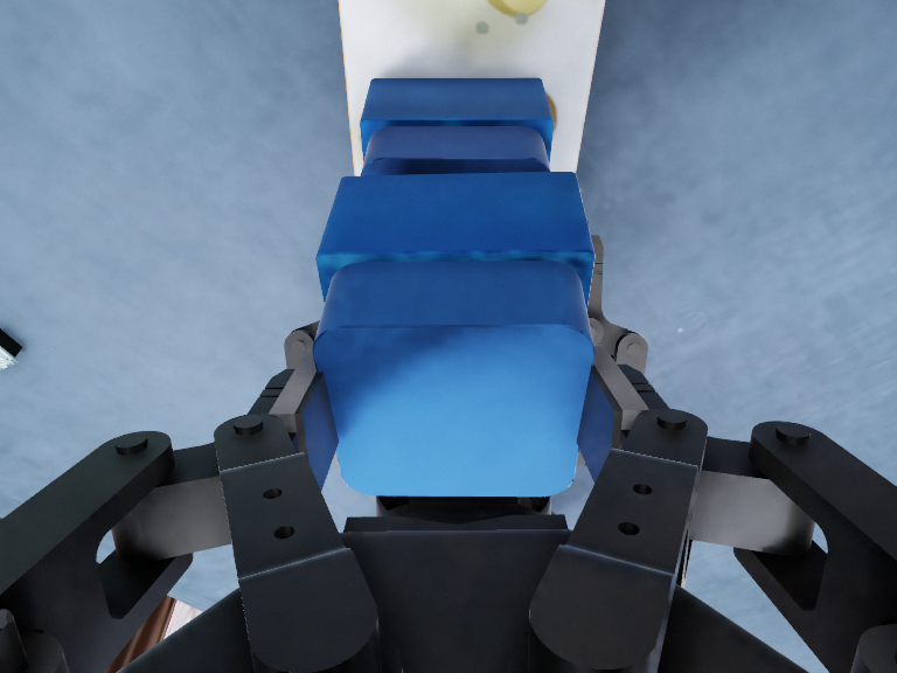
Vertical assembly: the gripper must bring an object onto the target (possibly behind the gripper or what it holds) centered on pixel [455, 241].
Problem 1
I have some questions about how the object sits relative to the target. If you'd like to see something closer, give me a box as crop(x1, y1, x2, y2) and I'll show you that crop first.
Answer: crop(210, 0, 750, 540)
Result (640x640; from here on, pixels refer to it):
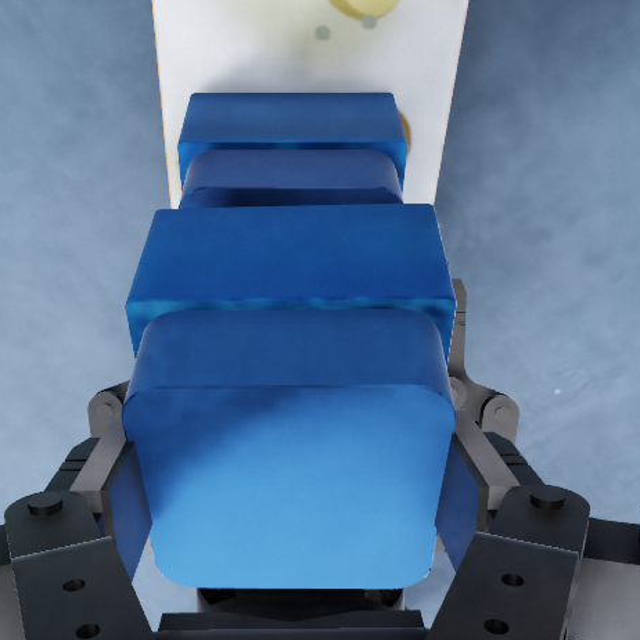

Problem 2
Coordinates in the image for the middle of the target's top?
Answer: (291, 286)

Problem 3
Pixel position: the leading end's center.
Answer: (296, 321)

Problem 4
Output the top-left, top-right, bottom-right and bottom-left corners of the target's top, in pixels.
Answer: (173, 186), (409, 186), (389, 369), (193, 369)

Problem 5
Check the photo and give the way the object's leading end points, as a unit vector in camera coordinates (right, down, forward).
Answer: [0.03, -0.67, 0.74]

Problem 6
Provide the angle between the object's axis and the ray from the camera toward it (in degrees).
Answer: 36

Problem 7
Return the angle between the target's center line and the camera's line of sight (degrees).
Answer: 33

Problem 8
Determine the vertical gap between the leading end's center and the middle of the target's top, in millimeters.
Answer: 20.7

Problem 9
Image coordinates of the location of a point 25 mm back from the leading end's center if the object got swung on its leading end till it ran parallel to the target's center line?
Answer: (296, 385)

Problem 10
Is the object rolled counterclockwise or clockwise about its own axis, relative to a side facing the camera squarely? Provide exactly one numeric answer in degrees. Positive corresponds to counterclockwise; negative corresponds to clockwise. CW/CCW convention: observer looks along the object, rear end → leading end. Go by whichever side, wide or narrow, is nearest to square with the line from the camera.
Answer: 3

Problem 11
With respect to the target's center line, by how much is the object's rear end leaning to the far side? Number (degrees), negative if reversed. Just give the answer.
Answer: 0

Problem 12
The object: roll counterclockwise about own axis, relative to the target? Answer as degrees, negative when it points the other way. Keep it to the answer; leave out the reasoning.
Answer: 1

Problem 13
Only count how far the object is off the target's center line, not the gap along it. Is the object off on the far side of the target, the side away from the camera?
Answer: No

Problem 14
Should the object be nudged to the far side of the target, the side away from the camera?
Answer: Yes

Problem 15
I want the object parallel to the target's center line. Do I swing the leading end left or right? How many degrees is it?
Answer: 1° left
